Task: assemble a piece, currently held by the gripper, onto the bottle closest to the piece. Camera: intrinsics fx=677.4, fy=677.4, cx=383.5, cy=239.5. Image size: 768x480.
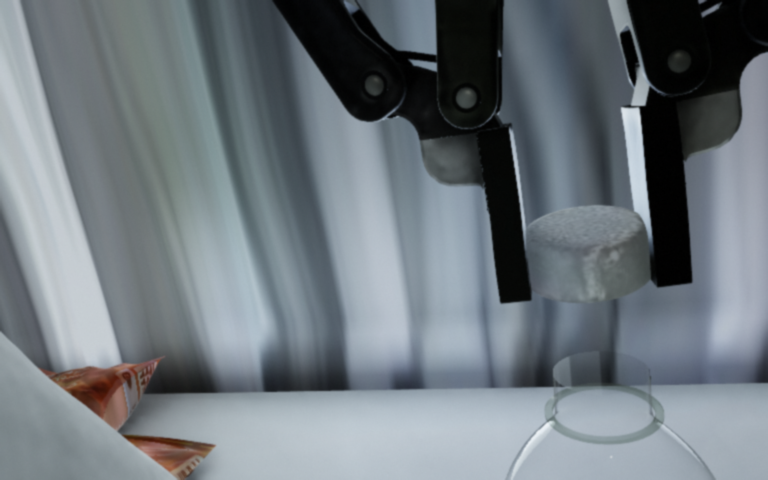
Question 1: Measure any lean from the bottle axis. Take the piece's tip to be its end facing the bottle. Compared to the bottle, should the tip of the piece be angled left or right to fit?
Left.
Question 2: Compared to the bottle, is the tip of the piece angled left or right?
Right.
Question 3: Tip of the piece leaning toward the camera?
No
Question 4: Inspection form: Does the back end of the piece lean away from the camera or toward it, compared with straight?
The back end leans 7° toward the camera.
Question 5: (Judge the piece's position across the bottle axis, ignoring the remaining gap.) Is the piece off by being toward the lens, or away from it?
Toward the lens, 2 mm.
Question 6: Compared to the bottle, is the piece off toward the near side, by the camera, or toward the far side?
Toward the near side, 2 mm.
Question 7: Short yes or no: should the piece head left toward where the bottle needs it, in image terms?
No
